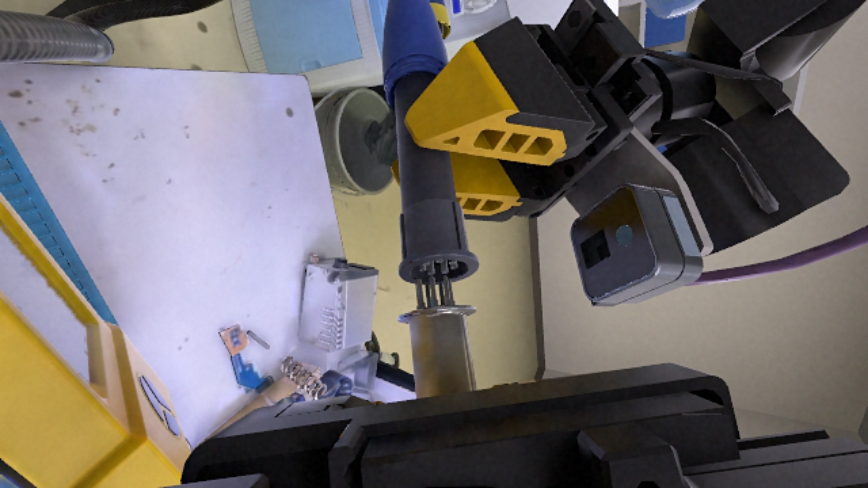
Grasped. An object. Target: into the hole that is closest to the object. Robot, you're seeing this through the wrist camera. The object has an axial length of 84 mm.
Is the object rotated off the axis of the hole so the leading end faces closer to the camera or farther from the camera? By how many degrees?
6° closer
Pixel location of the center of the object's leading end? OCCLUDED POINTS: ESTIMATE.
(432, 279)
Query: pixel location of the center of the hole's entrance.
(439, 271)
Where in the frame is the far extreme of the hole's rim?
(439, 281)
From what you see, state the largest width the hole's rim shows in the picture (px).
57
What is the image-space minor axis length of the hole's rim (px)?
20
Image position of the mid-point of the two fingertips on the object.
(451, 440)
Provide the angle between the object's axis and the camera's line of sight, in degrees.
76
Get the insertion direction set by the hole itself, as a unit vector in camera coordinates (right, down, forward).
[-0.10, -0.90, 0.43]
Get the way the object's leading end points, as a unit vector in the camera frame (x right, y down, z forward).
[-0.12, -0.94, 0.33]
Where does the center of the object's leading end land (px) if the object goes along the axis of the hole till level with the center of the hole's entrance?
(432, 275)
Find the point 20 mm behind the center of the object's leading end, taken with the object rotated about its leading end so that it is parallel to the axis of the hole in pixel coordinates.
(438, 333)
